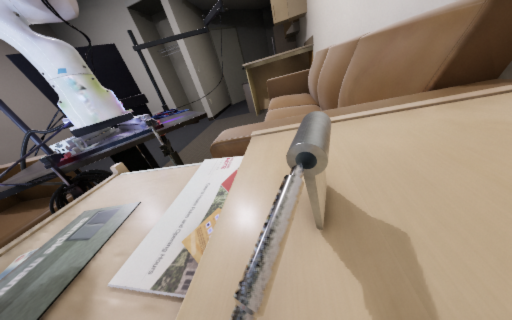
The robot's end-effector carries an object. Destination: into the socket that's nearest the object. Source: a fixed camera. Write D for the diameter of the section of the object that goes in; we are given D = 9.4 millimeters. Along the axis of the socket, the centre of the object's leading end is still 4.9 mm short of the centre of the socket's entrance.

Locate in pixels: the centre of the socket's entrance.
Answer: [305, 160]

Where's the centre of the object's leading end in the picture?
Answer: [300, 163]

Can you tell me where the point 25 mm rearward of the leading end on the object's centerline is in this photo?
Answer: [284, 206]

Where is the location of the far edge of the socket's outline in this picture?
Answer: [303, 168]

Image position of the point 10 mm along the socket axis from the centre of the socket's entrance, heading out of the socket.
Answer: [302, 172]

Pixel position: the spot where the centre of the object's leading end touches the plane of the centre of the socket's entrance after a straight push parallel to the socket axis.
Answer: [302, 157]

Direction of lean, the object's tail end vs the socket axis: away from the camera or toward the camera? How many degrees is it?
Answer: 10° away

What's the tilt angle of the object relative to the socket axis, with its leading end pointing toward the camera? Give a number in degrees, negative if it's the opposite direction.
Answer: 10

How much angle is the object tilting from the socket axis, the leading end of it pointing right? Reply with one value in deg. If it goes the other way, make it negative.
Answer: 2

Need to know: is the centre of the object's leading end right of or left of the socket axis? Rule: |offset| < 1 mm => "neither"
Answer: left

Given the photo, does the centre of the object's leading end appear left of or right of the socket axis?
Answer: left

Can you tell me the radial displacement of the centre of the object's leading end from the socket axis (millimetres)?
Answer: 2.4
